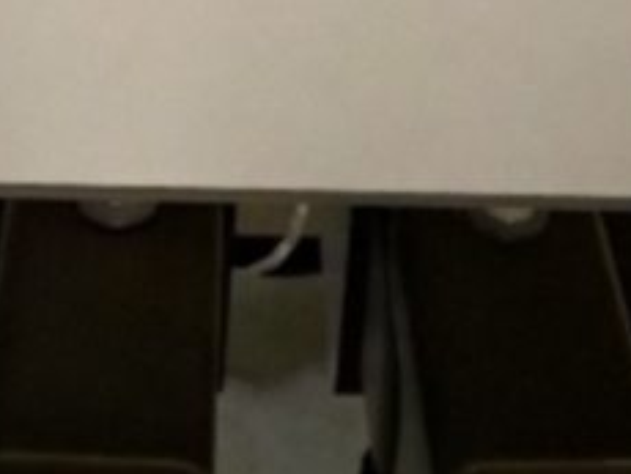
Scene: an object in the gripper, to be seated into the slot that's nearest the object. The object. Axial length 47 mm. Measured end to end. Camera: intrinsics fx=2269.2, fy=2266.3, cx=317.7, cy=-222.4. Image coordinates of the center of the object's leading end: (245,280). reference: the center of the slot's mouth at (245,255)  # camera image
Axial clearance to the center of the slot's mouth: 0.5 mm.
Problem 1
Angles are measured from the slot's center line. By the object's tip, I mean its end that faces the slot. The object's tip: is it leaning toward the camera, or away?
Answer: toward

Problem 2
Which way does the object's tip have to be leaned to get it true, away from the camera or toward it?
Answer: Away

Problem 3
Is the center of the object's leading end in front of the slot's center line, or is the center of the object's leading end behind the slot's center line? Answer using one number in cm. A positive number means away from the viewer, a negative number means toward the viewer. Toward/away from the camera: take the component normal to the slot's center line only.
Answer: -0.42

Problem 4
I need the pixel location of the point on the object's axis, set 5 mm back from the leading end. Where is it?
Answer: (249,221)

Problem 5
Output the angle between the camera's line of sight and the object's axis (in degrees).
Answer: 63.4°

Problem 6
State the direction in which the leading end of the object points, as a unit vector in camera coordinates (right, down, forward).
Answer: [-0.07, 0.97, 0.24]

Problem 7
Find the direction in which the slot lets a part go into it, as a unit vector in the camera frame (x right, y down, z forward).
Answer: [-0.07, 0.93, 0.37]

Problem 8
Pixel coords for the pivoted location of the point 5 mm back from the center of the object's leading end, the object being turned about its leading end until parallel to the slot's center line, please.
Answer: (249,225)

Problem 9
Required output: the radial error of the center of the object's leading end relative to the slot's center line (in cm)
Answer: 0.42 cm
